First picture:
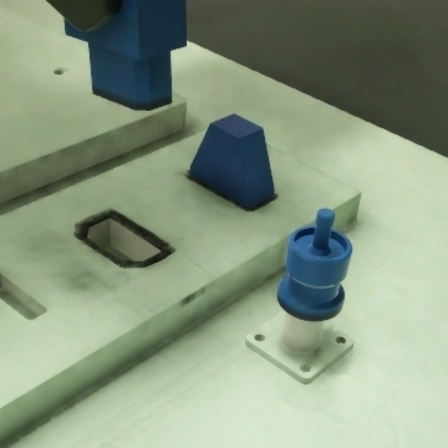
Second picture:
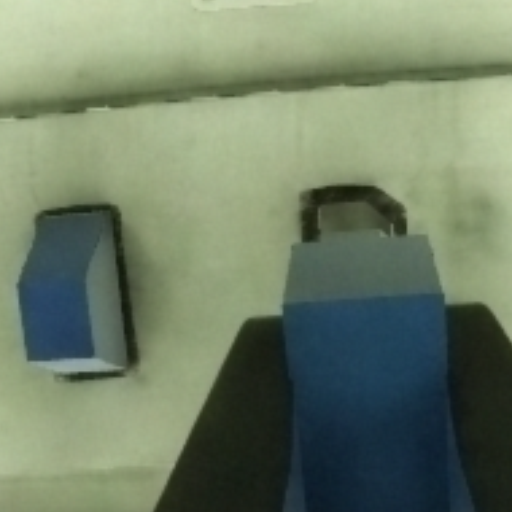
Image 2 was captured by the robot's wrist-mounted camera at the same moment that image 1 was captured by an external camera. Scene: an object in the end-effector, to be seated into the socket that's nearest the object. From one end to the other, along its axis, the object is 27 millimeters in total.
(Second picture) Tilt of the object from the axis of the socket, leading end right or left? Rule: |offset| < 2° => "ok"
ok
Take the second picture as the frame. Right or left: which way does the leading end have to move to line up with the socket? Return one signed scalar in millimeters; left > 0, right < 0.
0
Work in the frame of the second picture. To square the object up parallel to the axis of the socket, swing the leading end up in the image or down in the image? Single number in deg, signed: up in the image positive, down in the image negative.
-6
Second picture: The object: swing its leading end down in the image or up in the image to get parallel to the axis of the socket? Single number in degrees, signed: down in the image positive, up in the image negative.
6
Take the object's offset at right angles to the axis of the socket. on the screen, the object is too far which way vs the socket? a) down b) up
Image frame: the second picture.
b
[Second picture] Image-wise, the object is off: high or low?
High
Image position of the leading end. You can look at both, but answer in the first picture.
[128, 97]
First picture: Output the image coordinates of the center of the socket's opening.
[120, 240]
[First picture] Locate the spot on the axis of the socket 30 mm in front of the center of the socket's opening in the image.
[118, 118]
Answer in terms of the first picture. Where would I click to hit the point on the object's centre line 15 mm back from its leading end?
[123, 17]
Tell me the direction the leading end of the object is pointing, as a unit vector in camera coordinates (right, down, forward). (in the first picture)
[-0.03, 0.83, 0.56]
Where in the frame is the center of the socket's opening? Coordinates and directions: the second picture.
[359, 270]
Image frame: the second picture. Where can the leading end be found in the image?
[366, 311]
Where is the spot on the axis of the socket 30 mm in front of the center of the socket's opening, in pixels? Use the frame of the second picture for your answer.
[367, 325]
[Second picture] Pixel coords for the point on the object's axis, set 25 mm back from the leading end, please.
[372, 420]
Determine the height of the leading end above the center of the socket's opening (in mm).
36 mm
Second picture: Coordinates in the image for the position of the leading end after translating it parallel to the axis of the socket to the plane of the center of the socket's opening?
[357, 248]
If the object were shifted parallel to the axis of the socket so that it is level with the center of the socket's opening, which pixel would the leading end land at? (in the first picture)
[129, 245]
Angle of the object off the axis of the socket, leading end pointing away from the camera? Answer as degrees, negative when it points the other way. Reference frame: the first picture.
-5
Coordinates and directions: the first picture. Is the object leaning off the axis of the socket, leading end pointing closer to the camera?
Yes
